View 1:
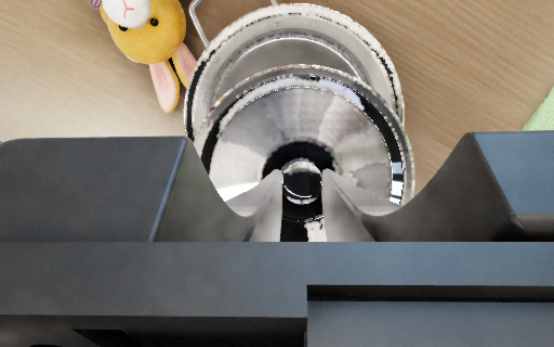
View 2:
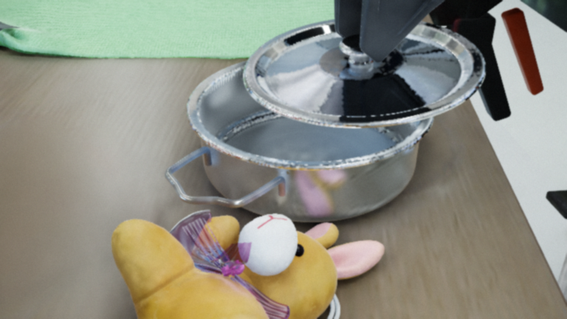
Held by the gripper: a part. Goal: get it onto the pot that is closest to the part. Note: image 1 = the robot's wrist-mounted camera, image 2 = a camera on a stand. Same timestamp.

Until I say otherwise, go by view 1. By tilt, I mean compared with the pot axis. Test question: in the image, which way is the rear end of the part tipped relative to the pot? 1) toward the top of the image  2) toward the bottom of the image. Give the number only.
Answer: 1

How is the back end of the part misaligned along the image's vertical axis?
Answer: Tilted up

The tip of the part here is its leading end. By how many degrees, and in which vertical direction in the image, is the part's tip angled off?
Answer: 5° down

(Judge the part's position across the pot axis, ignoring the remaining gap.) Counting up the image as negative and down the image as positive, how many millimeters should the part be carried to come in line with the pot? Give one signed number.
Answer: -25.3 mm

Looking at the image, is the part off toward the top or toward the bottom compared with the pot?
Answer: It's off toward the bottom of the image.

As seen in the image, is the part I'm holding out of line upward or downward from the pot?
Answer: downward

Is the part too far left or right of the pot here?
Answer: right

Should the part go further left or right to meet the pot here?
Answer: left
